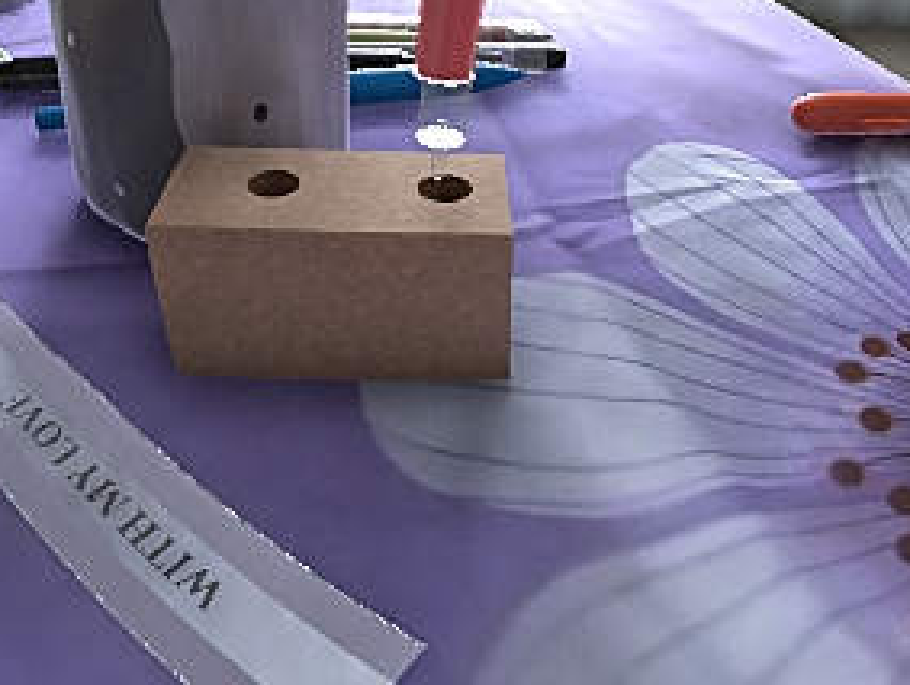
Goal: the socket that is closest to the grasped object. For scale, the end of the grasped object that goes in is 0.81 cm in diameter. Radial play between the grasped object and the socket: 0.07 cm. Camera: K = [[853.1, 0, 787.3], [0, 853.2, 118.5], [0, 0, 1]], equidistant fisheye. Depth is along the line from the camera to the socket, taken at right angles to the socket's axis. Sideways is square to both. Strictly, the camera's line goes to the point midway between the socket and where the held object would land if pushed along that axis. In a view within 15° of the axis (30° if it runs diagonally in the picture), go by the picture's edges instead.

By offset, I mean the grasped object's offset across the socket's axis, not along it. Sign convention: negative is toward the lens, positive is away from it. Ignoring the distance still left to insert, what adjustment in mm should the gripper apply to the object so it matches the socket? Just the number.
-3
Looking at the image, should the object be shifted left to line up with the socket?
No
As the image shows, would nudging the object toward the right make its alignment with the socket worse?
No
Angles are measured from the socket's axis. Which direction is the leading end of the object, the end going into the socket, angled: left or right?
left
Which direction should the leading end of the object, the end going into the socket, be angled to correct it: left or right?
right
